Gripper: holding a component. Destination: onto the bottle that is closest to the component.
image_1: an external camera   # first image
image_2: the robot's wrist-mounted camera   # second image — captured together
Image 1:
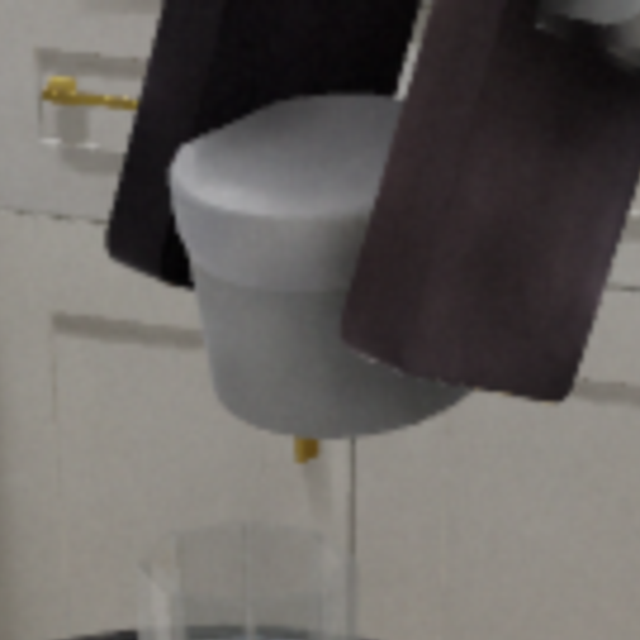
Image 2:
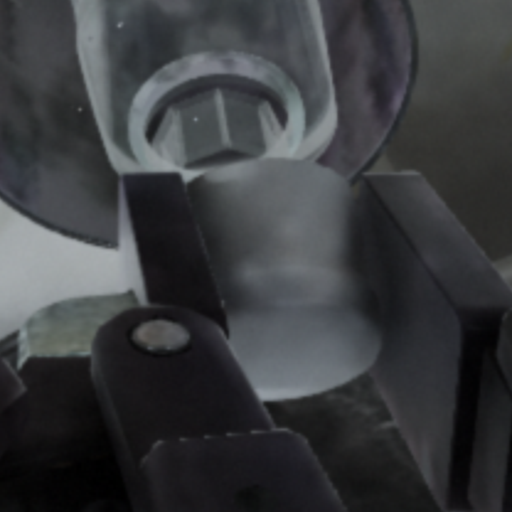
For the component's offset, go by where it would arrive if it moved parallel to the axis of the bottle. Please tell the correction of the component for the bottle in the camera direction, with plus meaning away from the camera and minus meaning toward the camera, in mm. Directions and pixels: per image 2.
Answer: +10.1 mm

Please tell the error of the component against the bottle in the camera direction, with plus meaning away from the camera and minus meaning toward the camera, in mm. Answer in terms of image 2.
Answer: -10.1 mm

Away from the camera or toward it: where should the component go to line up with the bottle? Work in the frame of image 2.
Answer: Away from it

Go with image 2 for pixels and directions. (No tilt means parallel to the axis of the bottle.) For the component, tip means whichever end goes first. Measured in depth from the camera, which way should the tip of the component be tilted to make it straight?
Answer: Away from the camera

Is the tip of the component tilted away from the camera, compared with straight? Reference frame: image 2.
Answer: No

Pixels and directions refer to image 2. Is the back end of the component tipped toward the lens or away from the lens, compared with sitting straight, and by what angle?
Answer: Away from the lens, 14°

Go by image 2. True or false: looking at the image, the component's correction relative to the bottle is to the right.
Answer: False
